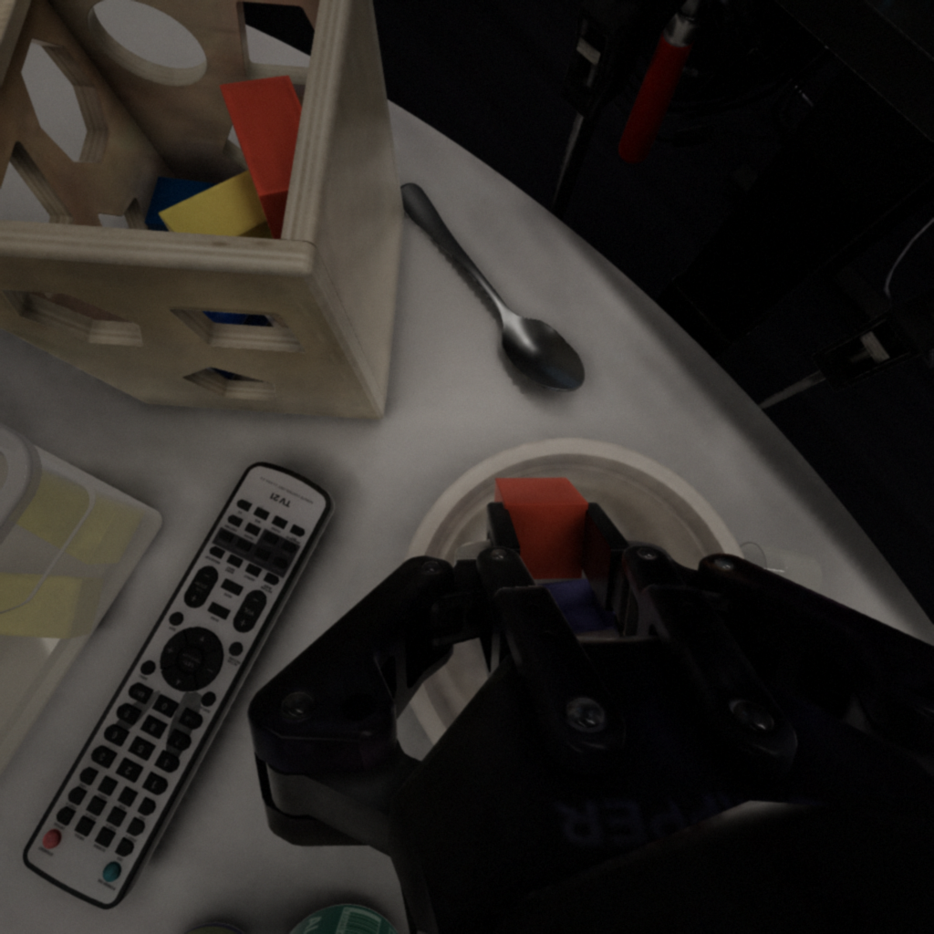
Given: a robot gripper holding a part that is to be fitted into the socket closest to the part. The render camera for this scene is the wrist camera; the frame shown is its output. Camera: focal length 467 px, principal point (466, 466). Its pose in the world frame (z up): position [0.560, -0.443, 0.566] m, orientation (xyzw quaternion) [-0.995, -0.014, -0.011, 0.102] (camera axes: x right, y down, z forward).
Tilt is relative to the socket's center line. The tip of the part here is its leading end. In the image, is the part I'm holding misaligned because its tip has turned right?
No

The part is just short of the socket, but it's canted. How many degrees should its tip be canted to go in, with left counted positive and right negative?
-4.3°

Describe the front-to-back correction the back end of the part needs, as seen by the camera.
Leaning toward the camera

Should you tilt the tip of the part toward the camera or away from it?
away

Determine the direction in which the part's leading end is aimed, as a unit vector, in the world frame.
[0.03, -0.89, -0.46]

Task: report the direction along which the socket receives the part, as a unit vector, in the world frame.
[0.11, -0.85, -0.51]

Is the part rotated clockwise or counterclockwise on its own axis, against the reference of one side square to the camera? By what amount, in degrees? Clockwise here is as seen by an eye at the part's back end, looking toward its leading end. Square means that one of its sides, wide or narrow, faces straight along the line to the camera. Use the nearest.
Counterclockwise, 12.6 degrees

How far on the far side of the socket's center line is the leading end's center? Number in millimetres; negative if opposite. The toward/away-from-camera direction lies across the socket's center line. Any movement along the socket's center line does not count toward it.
0.4

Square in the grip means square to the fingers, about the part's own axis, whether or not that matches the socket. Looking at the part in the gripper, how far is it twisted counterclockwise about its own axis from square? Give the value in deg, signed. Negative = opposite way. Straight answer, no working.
1.1

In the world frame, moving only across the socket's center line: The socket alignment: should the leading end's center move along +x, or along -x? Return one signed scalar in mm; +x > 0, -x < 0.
12.9

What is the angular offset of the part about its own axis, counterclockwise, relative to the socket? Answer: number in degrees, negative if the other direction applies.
-0.8
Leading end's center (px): (534, 560)
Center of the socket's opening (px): (569, 605)
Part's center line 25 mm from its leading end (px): (537, 500)
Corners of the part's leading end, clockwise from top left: (492, 545), (561, 543), (582, 578), (501, 580)
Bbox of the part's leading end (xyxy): [492, 543, 582, 580]
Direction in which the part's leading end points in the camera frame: [-0.01, 0.96, 0.27]
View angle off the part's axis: 63.5 degrees
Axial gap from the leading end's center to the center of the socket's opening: 19.8 mm
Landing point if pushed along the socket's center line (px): (535, 603)
